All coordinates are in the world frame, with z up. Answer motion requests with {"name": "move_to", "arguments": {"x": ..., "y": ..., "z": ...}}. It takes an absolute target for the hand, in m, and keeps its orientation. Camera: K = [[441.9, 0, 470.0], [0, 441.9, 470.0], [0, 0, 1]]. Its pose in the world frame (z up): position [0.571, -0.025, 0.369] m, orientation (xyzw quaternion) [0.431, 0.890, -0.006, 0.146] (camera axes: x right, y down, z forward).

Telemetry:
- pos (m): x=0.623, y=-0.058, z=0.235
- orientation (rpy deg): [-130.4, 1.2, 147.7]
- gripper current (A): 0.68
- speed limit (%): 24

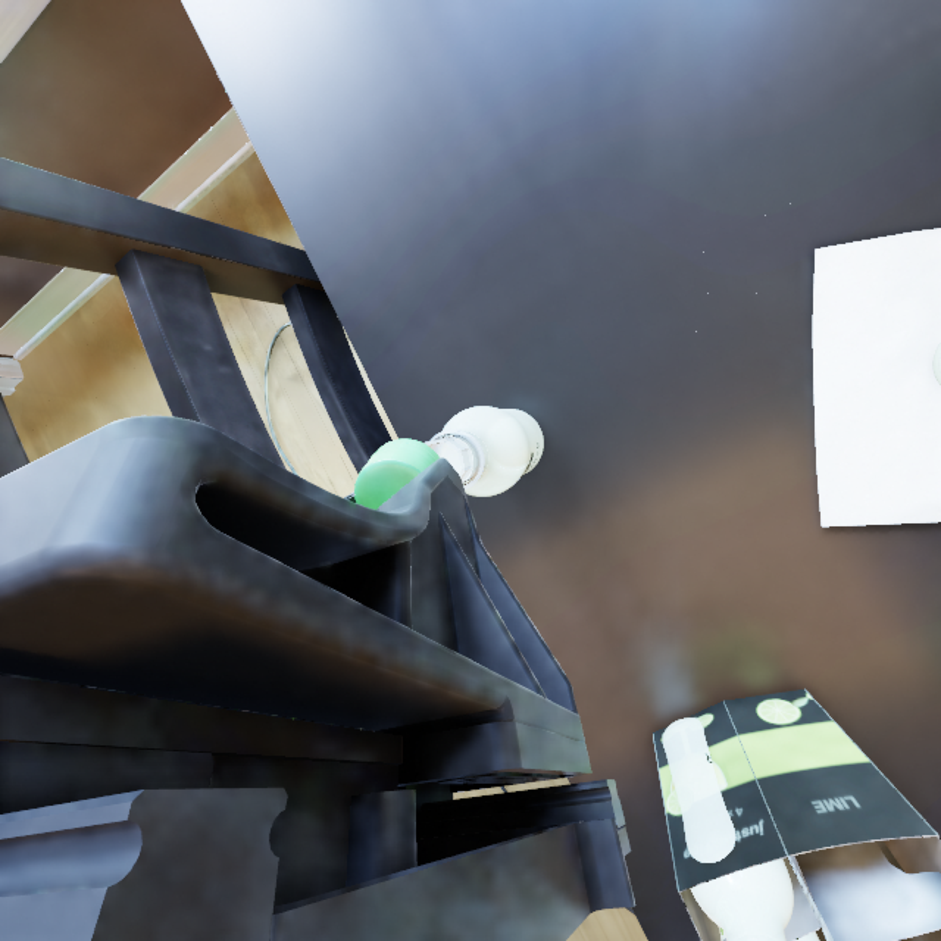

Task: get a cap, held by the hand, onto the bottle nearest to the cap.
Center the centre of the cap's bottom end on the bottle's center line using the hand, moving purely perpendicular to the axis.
{"name": "move_to", "arguments": {"x": 0.621, "y": -0.057, "z": 0.235}}
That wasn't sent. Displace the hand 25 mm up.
{"name": "move_to", "arguments": {"x": 0.623, "y": -0.058, "z": 0.260}}
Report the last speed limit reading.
24%
